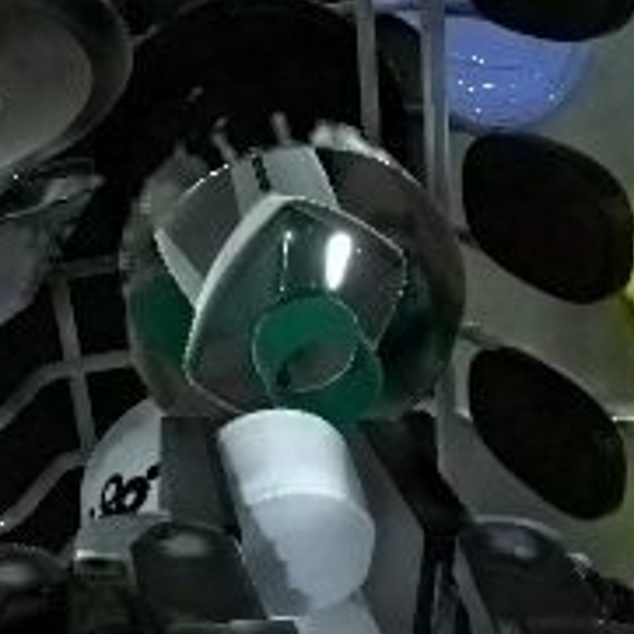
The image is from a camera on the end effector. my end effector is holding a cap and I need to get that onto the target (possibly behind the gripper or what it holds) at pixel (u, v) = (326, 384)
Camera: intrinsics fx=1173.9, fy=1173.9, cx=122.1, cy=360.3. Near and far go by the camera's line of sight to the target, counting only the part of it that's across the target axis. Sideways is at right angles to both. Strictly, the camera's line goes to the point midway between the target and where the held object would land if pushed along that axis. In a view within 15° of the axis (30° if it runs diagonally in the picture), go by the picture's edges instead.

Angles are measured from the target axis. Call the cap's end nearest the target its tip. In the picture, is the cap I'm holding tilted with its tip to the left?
No
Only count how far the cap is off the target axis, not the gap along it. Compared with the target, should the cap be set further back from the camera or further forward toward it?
Further back
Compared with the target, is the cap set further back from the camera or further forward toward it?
Further forward
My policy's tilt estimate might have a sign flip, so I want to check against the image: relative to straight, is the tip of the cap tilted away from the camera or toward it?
The tip is tilted toward the camera.
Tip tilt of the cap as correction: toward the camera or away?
As correction, the tip should be tilted 6.4° away from the camera.
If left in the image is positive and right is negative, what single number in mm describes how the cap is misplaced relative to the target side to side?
+13.3 mm
